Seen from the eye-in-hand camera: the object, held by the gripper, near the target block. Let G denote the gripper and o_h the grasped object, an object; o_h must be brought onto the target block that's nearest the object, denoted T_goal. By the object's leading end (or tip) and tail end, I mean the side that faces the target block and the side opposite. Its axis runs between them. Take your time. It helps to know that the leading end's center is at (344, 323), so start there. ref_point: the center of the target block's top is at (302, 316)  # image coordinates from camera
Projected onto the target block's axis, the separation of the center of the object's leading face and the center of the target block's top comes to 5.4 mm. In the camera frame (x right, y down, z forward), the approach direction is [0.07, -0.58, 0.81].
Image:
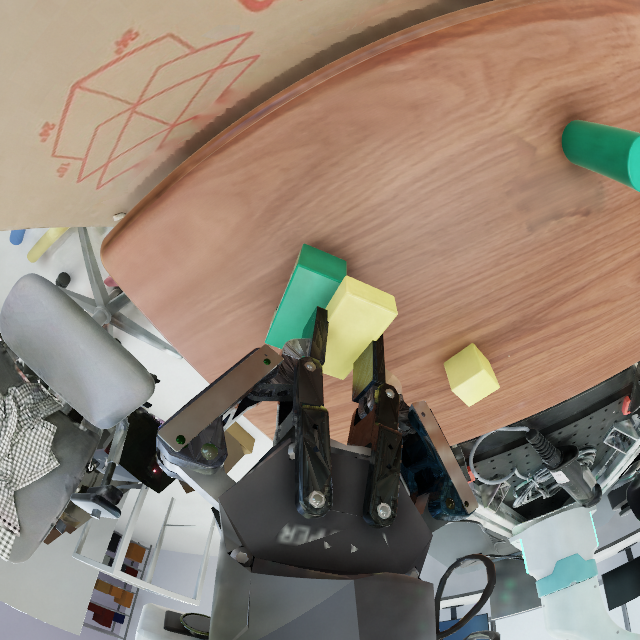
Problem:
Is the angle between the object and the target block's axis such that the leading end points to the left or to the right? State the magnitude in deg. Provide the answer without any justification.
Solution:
1 degree right

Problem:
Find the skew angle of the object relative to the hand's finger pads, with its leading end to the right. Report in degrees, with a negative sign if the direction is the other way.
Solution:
0

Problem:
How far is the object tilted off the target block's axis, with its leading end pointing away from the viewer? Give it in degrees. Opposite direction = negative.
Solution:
-7

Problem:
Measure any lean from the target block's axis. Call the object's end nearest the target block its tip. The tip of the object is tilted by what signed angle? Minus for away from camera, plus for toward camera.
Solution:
+7°
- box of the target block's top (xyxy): [263, 263, 347, 359]
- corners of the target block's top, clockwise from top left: (297, 263), (347, 284), (306, 359), (263, 343)
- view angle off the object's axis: 43 degrees
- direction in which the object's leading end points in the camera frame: [0.09, -0.67, 0.74]
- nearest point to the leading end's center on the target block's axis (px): (301, 321)
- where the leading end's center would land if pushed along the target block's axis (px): (344, 318)
